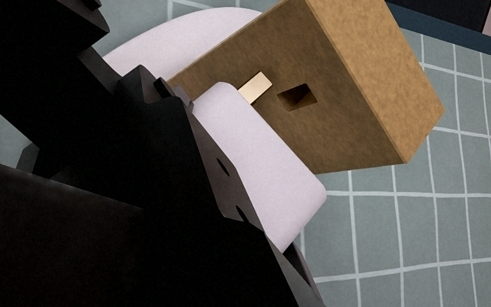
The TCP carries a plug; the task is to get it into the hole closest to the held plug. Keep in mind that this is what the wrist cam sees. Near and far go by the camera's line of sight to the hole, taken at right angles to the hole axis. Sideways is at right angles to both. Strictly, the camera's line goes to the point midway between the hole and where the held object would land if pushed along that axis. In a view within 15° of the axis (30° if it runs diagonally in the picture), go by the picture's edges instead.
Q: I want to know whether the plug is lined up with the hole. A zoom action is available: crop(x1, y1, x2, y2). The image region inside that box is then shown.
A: crop(170, 20, 350, 200)
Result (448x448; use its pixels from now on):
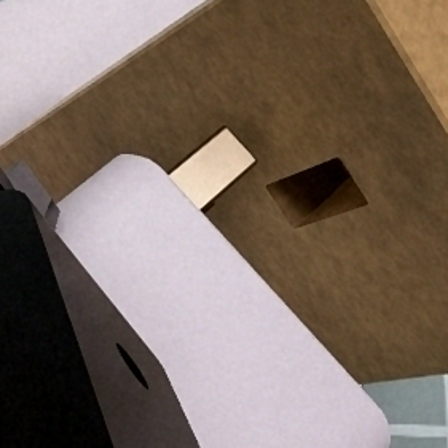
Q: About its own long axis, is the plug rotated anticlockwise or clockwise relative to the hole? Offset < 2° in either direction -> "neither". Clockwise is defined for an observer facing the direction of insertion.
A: Anticlockwise
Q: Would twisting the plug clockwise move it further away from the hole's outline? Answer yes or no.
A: No
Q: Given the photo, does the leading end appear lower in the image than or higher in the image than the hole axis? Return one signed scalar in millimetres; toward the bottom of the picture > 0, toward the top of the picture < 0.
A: -11
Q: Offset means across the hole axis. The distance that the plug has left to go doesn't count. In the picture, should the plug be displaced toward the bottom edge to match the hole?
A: Yes
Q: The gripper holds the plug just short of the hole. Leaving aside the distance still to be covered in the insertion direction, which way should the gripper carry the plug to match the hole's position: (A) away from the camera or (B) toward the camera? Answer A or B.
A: B
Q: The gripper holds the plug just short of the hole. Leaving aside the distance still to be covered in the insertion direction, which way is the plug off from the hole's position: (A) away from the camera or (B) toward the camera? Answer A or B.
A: A
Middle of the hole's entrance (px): [315, 194]
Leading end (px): [219, 166]
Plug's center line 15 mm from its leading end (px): [143, 231]
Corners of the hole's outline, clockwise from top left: [264, 185], [338, 156], [369, 204], [293, 229]
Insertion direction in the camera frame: [0.63, -0.60, 0.49]
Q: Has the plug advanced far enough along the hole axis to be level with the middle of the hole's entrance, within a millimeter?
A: No
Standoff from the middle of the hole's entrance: 4 mm
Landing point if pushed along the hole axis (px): [236, 151]
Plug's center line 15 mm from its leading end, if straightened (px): [143, 231]
